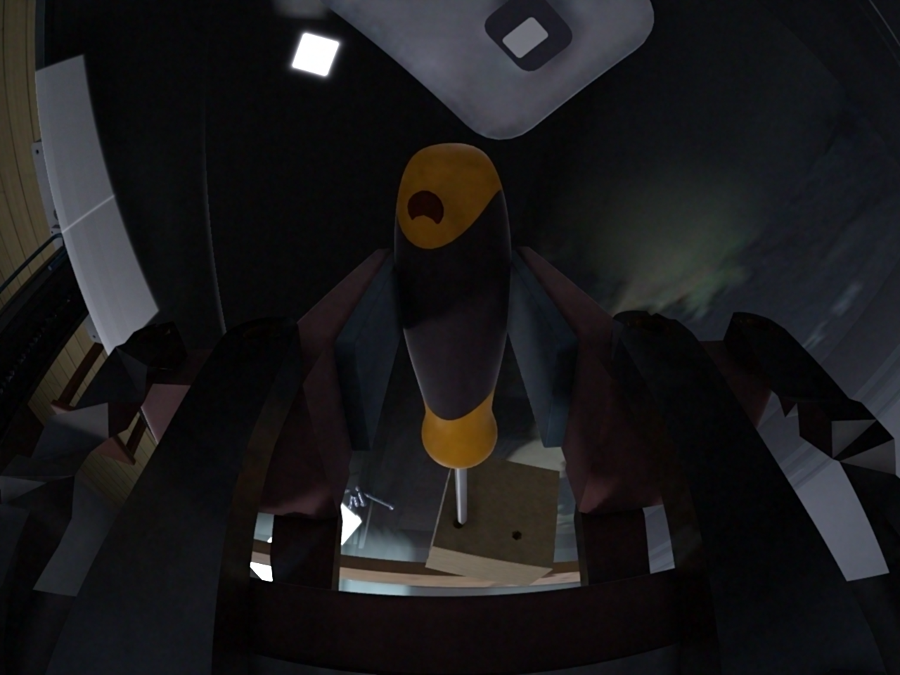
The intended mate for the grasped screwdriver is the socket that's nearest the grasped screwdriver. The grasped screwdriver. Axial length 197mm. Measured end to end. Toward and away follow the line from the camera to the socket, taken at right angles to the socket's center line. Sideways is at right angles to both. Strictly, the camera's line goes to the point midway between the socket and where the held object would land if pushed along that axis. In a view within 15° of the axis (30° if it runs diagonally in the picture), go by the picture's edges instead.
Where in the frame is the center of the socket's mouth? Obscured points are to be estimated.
(458, 523)
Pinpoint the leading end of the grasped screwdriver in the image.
(462, 522)
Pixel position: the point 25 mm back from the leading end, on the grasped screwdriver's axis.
(462, 505)
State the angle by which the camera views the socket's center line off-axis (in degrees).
22
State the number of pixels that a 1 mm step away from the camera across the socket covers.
1.6
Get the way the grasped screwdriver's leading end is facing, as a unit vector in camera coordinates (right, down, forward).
[0.03, 0.75, 0.66]
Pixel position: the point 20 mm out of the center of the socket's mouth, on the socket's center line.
(464, 511)
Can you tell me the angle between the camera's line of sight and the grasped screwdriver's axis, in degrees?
22
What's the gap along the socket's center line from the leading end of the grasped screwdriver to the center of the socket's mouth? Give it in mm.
2 mm
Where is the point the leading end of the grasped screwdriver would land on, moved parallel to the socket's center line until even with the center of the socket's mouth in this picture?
(462, 523)
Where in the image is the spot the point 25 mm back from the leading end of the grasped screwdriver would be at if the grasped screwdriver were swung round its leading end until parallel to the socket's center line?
(470, 507)
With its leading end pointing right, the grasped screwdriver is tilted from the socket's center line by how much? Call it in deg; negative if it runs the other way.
9
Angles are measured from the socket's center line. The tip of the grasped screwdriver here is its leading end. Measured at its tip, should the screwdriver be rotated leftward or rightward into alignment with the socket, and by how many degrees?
Leftward, 9°
